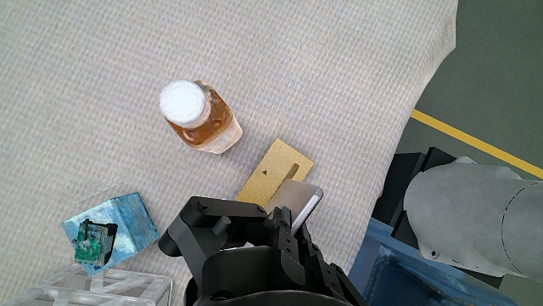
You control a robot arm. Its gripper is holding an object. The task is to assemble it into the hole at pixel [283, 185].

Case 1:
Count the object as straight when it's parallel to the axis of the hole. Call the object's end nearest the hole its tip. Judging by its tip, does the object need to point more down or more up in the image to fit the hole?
up

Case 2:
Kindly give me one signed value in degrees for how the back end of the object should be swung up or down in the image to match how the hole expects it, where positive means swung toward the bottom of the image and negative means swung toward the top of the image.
+3°

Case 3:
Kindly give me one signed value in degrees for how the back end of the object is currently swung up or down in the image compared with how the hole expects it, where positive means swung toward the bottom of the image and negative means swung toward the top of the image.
-3°

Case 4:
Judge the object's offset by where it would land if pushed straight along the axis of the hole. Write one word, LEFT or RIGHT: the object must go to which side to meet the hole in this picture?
RIGHT

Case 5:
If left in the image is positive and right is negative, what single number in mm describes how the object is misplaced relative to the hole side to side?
+19.2 mm

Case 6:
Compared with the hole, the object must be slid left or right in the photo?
Right

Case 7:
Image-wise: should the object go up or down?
Up

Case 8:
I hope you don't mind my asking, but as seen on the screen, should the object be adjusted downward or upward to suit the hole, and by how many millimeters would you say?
Upward, 19.9 mm

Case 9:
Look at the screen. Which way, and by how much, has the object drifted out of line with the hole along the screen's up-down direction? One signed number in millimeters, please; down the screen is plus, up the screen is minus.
+19.9 mm

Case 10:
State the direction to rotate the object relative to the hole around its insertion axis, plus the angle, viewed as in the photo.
counterclockwise, 4°
